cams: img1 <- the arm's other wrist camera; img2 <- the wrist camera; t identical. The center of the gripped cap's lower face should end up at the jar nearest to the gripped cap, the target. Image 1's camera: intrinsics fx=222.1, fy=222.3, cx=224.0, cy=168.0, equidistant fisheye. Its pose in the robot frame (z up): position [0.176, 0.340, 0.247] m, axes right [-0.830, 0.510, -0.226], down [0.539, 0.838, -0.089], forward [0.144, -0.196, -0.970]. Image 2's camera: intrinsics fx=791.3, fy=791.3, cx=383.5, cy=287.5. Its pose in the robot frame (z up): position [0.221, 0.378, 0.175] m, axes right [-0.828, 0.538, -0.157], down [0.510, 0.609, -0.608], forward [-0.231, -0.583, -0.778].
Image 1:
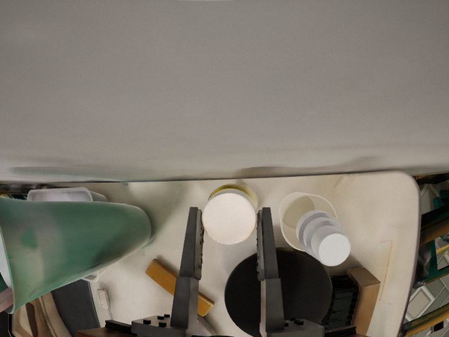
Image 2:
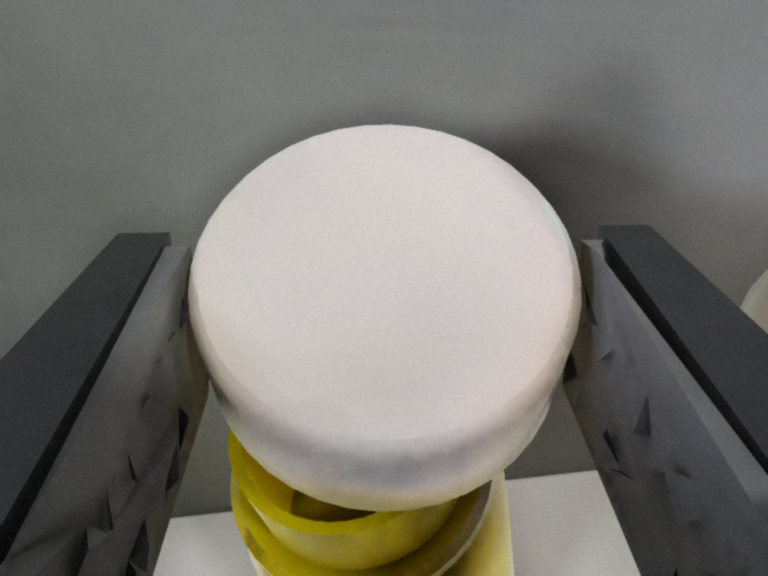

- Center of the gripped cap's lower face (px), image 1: [230, 213]
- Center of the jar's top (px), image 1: [224, 208]
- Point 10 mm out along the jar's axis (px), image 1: [221, 209]
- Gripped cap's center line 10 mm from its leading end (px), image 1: [229, 217]
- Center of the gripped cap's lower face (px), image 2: [384, 346]
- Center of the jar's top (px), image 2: [341, 420]
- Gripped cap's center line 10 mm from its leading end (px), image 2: [384, 289]
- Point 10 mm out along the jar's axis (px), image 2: [321, 373]
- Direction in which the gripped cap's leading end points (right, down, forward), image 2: [0.00, 0.53, 0.85]
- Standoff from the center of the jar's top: 16 mm
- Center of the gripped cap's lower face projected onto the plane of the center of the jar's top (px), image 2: [408, 428]
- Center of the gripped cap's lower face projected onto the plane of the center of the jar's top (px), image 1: [235, 211]
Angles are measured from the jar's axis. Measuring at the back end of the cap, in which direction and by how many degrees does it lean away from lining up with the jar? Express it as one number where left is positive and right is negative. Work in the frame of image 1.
-9°
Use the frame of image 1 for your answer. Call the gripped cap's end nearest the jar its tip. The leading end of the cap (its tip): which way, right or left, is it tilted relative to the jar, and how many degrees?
Left, 9°
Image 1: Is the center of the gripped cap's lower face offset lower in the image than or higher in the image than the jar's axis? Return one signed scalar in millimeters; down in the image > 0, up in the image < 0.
+2
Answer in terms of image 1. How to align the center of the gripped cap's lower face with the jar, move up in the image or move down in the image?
Up
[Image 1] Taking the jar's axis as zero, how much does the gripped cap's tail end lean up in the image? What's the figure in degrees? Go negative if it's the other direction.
-6
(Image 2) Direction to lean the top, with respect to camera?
Away from the camera.
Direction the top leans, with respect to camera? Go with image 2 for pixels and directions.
Toward the camera.
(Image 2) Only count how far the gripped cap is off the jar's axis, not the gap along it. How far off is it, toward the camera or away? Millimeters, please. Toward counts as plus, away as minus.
+4 mm
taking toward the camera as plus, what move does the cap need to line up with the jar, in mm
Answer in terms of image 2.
-4 mm
